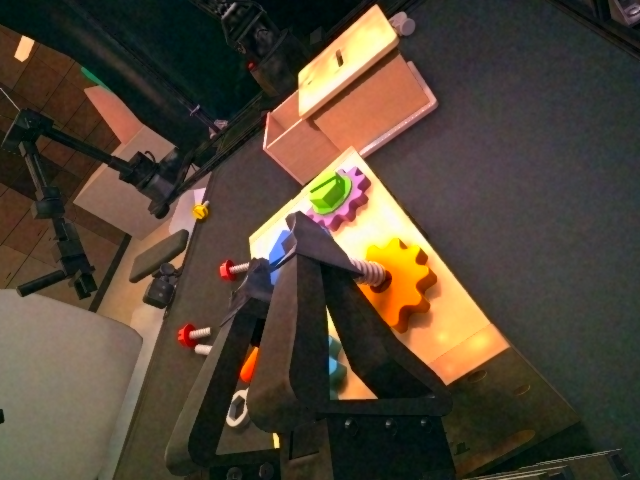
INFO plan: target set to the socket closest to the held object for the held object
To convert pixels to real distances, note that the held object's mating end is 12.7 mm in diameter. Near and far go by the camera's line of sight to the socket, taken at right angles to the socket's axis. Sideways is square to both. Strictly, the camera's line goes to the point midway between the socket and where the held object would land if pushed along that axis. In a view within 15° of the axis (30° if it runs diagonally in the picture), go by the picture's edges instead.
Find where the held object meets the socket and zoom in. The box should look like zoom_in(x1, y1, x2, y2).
zoom_in(330, 230, 430, 330)
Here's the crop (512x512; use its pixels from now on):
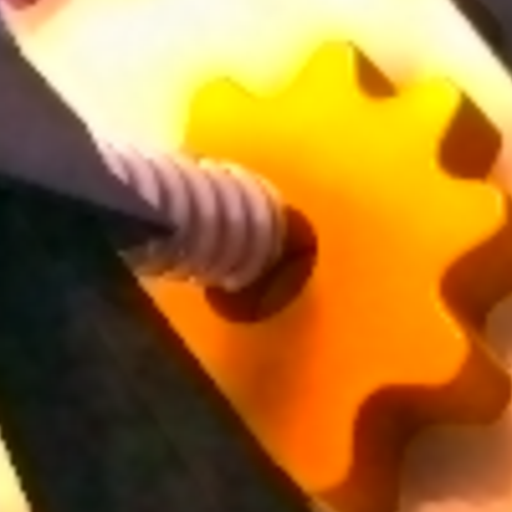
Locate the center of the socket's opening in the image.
(258, 263)
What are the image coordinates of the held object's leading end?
(247, 224)
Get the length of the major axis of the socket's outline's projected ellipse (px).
132 px
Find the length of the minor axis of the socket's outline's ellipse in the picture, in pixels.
98 px
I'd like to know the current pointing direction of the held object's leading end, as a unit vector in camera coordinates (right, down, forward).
[0.75, 0.17, 0.64]
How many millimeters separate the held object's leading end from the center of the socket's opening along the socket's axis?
3.9 mm
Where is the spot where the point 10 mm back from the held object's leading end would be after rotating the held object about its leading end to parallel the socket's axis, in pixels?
(192, 176)
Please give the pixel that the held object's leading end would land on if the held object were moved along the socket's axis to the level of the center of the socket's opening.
(268, 242)
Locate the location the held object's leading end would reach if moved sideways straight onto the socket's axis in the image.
(237, 245)
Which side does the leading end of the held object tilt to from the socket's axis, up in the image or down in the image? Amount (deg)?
up, 20°
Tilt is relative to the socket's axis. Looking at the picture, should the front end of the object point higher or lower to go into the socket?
lower
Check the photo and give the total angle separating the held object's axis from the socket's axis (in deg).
22°
